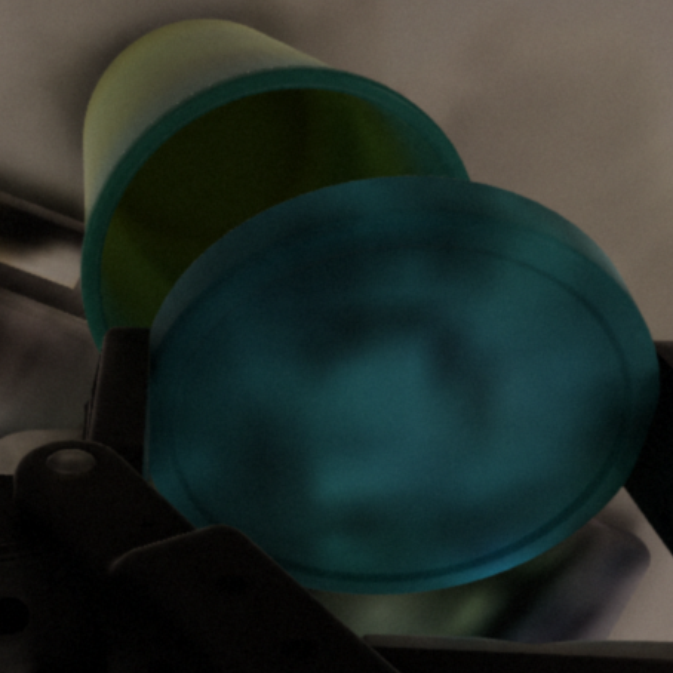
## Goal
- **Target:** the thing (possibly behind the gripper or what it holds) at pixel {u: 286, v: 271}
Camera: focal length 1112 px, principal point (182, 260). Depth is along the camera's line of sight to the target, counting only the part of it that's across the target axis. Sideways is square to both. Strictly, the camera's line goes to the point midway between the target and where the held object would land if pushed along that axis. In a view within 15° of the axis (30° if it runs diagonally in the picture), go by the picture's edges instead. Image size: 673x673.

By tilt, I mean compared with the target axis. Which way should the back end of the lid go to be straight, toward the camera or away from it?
Toward the camera, by 4°.
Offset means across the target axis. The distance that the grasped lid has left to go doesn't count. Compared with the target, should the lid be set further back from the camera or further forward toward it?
Further forward
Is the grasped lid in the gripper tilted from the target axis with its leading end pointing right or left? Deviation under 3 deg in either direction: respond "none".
right
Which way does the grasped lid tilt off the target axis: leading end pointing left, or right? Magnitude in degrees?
right, 15 deg
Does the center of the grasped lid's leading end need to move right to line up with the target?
no
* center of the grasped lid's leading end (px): (386, 385)
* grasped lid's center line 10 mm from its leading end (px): (395, 433)
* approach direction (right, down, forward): [-0.18, -0.40, 0.90]
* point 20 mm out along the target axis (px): (322, 327)
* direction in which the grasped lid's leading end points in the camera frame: [0.01, -0.57, 0.82]
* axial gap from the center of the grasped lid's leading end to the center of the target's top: 24.0 mm
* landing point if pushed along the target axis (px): (336, 312)
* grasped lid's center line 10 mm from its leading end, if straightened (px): (410, 421)
